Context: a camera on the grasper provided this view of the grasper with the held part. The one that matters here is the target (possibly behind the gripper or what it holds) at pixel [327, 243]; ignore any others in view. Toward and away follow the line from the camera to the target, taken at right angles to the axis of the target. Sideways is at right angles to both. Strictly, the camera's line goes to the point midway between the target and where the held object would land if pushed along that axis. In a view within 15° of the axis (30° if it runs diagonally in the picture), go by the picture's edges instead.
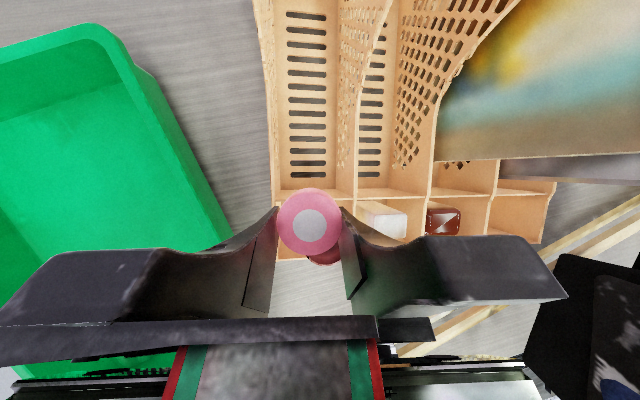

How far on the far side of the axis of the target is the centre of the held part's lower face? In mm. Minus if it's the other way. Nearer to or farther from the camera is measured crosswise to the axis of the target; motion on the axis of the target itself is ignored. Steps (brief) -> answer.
Leading end at (310, 216), target at (327, 243)
Gap along the axis ≈ 6.8 mm
Pushed straight on, it lands at (309, 214)
Its miss has a component of 34.0 px closer to the camera
Scale that way ≈ 1.15 px/mm
Offset = 34.0 / 1.15 = 29.6 mm
Final answer: -29.6
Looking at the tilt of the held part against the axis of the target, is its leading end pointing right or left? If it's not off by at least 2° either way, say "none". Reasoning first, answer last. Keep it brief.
Leading end at (310, 216)
20 mm back along its center line: (309, 223)
If it were straight, that would be at (313, 223)
The difference has a component of 3.0 px left
At about 1.5 px/mm, that's 3.0 / 1.5 = 2.0 mm
Its rear end leans asin(2.0 / 20) = 6° that way, so its leading end points right
Final answer: right
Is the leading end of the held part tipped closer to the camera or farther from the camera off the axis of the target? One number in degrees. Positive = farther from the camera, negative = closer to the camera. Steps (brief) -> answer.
Leading end at (310, 216)
20 mm back along its center line: (309, 223)
If it were straight, that would be at (313, 223)
The difference has a component of 1.2 px closer to the camera
At about 1.43 px/mm, that's 1.2 / 1.43 = 0.8 mm
Its rear end leans asin(0.8 / 20) = 2° that way, so its leading end points farther from the camera
Final answer: 2
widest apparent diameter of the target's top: 49 px
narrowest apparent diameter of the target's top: 45 px
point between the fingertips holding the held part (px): (310, 204)
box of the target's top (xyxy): [302, 220, 350, 266]
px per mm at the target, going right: 1.2
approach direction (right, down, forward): [-0.14, -0.16, 0.98]
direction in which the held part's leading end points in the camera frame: [-0.03, -0.16, 0.99]
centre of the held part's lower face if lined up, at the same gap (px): (328, 246)
